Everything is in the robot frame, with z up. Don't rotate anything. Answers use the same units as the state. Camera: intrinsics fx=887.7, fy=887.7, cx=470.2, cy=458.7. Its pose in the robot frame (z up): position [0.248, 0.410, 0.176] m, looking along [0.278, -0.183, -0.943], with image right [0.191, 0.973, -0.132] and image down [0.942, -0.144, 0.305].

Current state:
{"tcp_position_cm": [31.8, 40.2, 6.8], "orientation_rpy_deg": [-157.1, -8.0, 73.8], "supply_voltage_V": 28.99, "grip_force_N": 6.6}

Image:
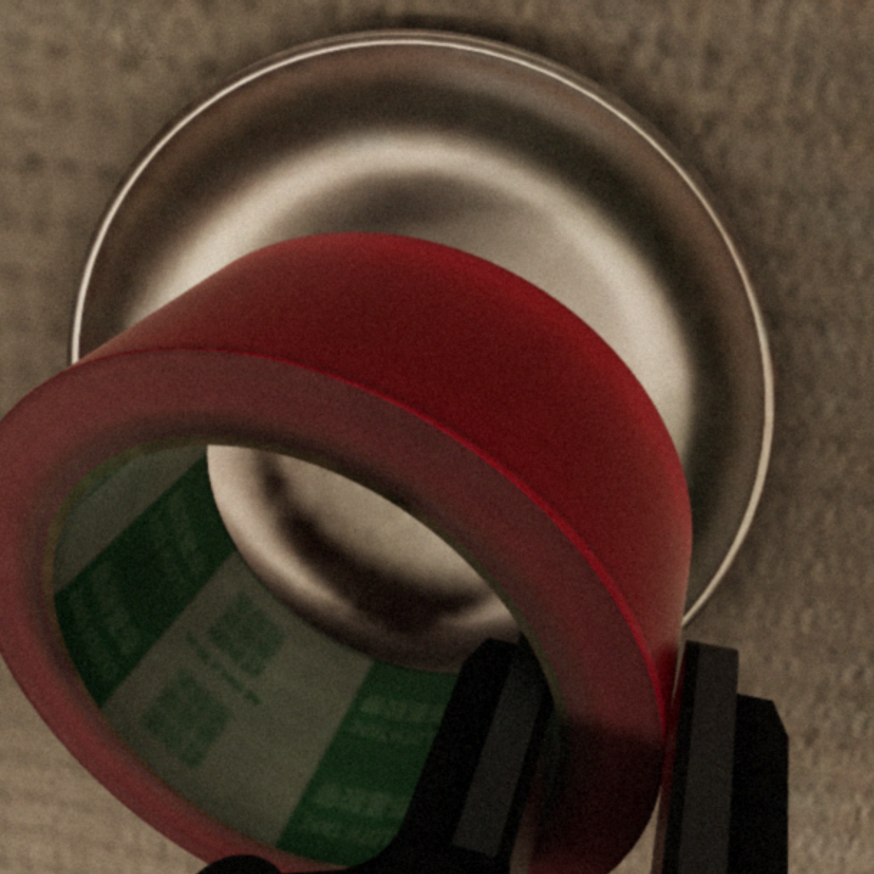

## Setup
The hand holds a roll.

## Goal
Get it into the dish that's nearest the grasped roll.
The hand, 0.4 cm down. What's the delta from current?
[0.0, 0.0, -0.4]
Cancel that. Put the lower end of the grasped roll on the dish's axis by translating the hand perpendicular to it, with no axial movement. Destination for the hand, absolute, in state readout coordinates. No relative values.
[30.7, 40.2, 6.8]
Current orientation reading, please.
[-157.1, -8.0, 73.8]
